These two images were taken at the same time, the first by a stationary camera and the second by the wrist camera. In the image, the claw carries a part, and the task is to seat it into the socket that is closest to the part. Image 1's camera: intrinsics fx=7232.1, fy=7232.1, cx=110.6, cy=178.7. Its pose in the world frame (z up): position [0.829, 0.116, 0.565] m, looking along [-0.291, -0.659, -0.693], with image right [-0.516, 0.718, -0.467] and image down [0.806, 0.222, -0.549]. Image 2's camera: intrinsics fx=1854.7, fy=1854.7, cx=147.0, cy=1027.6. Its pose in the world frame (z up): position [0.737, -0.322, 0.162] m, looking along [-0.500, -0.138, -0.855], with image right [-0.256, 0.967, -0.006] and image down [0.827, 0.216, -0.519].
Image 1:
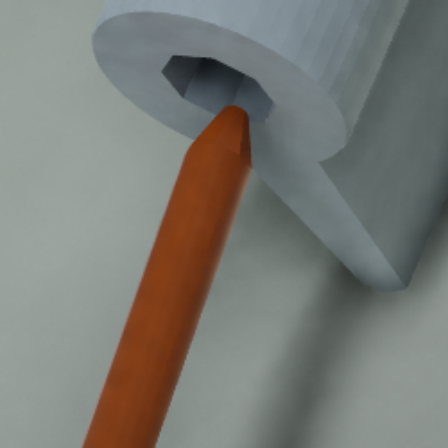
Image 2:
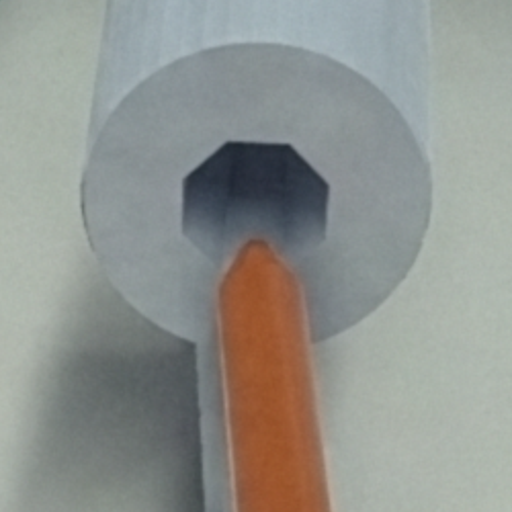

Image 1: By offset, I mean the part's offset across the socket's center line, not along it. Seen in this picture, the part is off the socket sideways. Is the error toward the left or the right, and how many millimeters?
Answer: Toward the right, 2 mm
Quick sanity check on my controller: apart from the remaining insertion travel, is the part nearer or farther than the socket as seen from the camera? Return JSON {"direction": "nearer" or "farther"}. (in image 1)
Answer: {"direction": "farther"}
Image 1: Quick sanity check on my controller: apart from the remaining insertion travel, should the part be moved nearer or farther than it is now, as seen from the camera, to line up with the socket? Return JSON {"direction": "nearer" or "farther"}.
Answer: {"direction": "nearer"}
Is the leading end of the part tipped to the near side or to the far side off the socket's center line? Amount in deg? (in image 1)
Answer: far side, 5 degrees
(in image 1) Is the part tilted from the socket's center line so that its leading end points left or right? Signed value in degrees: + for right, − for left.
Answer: -4
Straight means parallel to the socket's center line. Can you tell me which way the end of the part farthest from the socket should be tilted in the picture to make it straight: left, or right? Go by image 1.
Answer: Left
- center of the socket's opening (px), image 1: (218, 89)
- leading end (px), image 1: (235, 112)
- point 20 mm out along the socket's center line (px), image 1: (143, 259)
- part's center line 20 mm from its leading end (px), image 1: (176, 280)
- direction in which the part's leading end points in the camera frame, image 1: [0.30, -0.82, 0.48]
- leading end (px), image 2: (255, 253)
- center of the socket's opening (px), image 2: (254, 209)
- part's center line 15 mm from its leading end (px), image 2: (268, 376)
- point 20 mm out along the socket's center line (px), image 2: (242, 382)
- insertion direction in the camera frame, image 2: [0.07, -0.85, 0.52]
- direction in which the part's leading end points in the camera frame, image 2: [-0.03, -0.84, 0.54]
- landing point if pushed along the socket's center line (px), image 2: (255, 249)
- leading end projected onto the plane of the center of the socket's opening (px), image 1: (237, 109)
